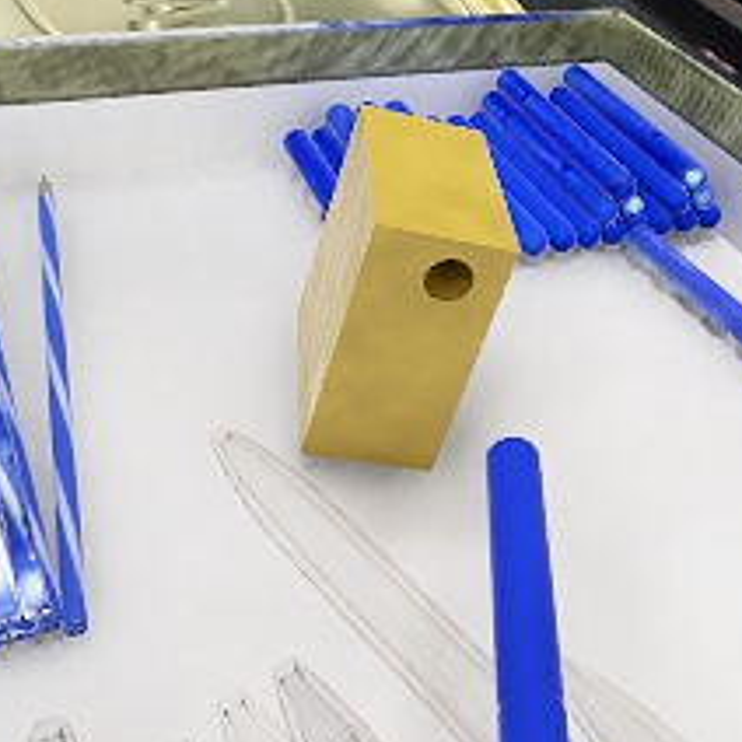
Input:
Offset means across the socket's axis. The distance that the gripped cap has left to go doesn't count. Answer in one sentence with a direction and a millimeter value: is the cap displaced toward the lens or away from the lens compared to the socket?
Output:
It is displaced 2.3 mm away from the lens.
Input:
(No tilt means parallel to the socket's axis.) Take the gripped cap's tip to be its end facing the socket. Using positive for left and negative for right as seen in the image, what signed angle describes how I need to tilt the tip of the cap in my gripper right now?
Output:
7°
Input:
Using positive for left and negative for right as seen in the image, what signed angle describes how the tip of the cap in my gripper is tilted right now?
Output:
-7°
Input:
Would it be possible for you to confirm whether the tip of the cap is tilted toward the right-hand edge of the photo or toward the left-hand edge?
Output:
It is tilted toward the right-hand edge.
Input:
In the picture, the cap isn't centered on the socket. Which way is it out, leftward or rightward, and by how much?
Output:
Rightward, 3.0 mm
